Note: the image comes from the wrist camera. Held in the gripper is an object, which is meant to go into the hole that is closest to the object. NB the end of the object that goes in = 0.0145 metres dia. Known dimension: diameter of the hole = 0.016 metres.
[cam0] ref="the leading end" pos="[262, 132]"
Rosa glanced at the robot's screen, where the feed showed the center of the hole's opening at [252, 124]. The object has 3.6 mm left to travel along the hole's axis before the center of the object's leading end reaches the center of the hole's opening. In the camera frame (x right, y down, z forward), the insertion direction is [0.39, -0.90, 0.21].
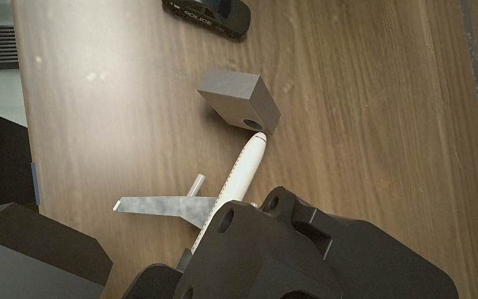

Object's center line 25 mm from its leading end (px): [248, 162]
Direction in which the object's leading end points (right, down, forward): [0.43, -0.85, 0.29]
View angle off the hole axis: 72 degrees
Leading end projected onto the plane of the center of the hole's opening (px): [264, 128]
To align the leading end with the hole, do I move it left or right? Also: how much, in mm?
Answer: 9 mm left
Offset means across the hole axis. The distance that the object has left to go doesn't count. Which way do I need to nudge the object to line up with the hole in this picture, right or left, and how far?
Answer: Left, 9 mm
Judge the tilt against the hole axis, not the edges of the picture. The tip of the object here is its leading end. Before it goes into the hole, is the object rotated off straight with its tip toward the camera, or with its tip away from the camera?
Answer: It's rotated with its tip away from the camera.
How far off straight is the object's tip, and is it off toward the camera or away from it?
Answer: 5°, away from the camera
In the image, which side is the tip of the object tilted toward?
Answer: Right
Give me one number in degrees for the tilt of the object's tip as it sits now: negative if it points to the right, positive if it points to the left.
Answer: -3°
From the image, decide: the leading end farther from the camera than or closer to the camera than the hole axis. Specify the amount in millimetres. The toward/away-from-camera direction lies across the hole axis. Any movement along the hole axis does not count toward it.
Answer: Can't tell exactly from this view: probably between 4 mm closer and 6 mm farther. A closer look or another angle would help.
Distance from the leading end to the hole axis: 9 mm
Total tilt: 6 degrees
